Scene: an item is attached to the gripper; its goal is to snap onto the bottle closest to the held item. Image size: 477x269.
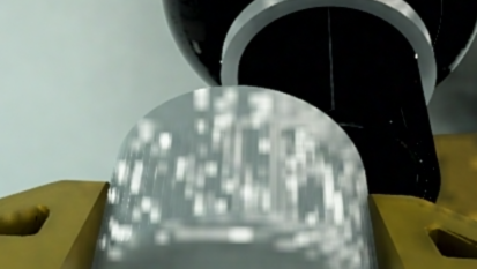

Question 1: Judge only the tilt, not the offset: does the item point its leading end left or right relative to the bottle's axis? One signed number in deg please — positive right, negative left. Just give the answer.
-0.4
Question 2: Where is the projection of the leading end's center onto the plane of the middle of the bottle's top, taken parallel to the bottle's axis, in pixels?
(239, 162)
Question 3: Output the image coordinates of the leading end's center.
(238, 187)
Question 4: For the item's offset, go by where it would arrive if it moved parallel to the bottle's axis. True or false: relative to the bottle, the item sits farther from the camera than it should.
False
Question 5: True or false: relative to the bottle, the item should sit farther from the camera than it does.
True
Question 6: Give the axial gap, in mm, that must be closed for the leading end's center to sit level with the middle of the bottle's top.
3.6 mm
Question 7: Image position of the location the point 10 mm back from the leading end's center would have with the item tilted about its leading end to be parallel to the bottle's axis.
(235, 265)
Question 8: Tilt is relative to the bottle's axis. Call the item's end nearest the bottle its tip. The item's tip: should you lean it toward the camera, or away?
toward
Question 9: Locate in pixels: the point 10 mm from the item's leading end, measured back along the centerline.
(235, 258)
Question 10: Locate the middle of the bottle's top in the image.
(335, 185)
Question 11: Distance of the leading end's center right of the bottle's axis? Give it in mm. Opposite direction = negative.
-10.8
